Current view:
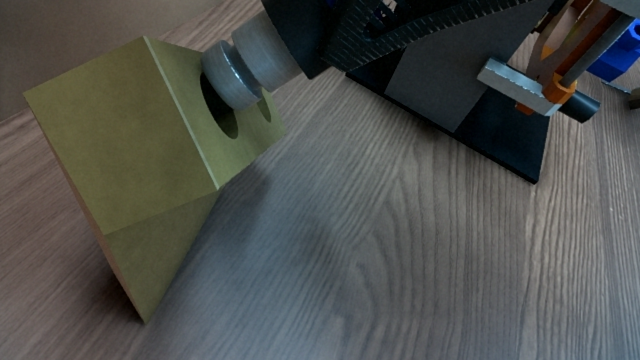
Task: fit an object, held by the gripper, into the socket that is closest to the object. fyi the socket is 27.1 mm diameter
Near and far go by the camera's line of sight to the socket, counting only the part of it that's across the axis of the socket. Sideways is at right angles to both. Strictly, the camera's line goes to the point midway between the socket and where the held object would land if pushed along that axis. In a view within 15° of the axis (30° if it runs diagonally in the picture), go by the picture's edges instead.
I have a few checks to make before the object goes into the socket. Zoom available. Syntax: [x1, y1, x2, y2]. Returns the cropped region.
[140, 0, 360, 220]
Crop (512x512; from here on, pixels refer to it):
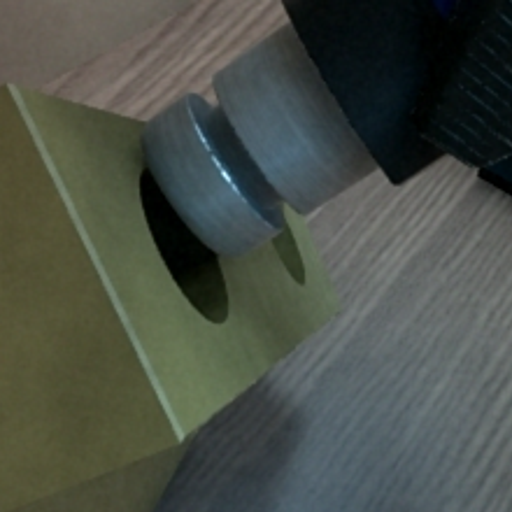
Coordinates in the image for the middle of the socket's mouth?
[187, 247]
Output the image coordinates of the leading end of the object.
[189, 195]
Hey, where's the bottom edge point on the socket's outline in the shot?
[224, 322]
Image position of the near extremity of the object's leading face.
[167, 202]
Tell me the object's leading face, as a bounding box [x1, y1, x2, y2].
[136, 126, 236, 261]
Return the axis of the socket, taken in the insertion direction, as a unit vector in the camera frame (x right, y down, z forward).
[-0.93, 0.35, 0.14]
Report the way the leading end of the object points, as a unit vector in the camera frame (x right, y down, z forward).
[-0.85, 0.49, 0.19]
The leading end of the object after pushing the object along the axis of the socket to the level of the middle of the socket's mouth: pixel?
[177, 201]
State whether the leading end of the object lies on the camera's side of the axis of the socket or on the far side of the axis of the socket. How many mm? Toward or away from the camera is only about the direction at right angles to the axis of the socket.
6.2 mm to the far side
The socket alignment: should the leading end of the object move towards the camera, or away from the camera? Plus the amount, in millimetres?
6.2 mm towards
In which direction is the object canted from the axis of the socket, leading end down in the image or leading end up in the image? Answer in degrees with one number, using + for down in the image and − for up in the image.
9
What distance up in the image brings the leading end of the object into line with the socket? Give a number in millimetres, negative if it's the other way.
-7.3
